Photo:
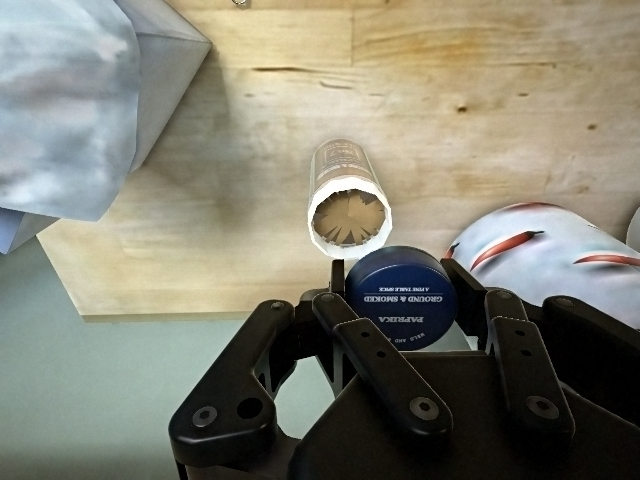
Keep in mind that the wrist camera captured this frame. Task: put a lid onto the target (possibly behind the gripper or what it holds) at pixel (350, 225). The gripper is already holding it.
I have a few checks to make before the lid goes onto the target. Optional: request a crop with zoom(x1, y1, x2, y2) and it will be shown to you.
zoom(200, 130, 470, 400)
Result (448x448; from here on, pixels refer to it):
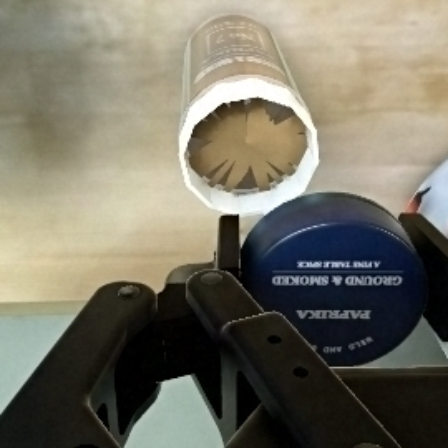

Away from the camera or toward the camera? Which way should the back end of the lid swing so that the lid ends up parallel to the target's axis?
away

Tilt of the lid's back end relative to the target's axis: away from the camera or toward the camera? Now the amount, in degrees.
toward, 6 degrees

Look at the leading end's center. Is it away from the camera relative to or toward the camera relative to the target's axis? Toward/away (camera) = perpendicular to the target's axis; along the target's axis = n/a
away

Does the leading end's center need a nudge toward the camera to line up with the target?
yes

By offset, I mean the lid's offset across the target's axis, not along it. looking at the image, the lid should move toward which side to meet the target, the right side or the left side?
the left side

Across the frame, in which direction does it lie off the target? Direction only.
right

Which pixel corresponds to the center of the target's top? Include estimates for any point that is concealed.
(249, 158)

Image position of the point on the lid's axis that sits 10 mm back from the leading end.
(330, 289)

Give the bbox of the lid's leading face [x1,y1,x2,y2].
[237, 191, 412, 336]

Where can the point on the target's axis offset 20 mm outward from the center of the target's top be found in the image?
(256, 191)

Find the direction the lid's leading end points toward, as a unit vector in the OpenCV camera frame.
[0.03, -0.42, 0.91]

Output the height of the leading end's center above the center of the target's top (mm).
29 mm

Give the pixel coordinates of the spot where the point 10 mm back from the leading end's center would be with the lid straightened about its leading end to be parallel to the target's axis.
(331, 292)

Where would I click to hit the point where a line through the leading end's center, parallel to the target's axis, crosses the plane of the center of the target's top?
(305, 214)
